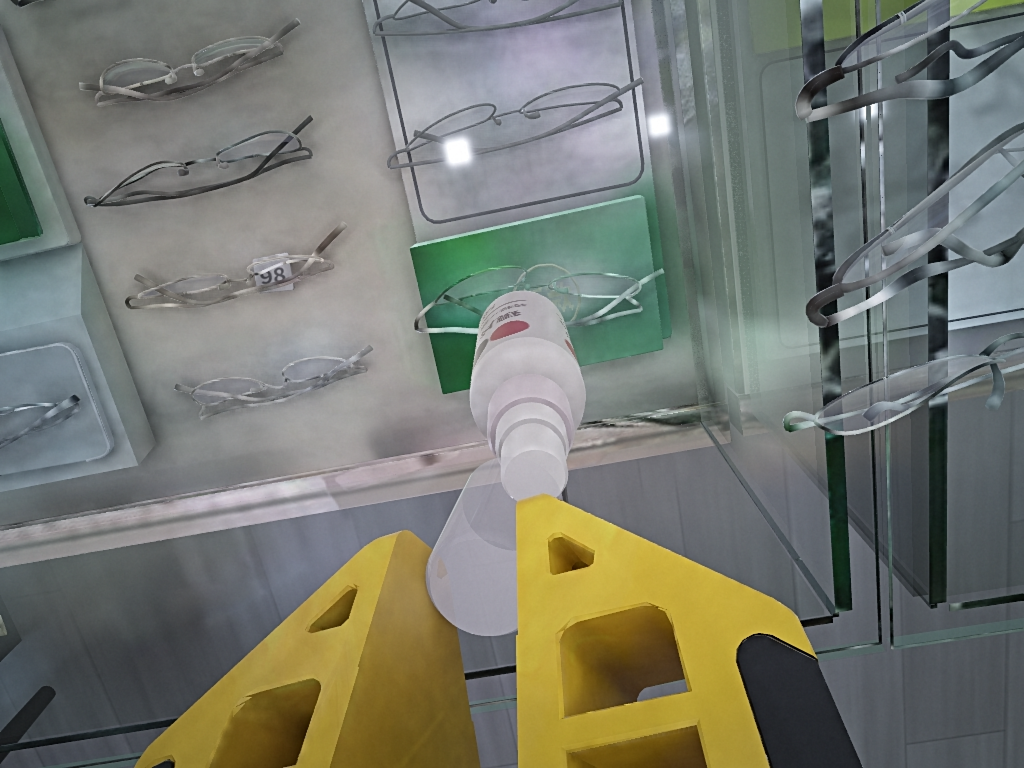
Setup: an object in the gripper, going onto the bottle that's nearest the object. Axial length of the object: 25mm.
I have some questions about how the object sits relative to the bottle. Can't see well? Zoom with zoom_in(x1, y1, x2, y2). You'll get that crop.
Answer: zoom_in(360, 350, 660, 650)
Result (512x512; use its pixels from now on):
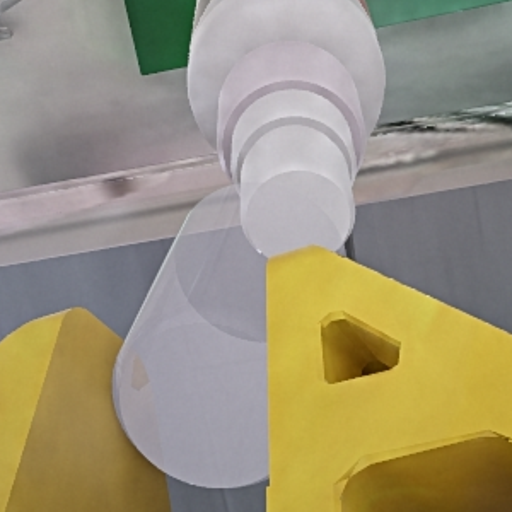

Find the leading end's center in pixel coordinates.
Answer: (260, 263)

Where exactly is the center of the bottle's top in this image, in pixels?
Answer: (297, 218)

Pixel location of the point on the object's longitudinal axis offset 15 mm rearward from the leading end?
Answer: (233, 341)

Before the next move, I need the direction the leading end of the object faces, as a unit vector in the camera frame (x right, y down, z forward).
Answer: [0.15, -0.27, 0.95]

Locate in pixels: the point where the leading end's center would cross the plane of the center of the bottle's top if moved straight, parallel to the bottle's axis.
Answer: (261, 180)

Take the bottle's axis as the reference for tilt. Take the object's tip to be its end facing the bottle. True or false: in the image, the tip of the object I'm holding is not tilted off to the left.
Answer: True

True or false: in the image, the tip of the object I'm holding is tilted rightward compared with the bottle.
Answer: True

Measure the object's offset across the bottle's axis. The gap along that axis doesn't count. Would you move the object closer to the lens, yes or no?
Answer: No

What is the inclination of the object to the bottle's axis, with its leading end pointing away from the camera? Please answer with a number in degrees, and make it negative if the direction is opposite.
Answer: 3

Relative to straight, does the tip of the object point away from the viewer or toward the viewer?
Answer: away

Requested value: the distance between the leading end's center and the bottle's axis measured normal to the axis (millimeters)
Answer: 6 mm
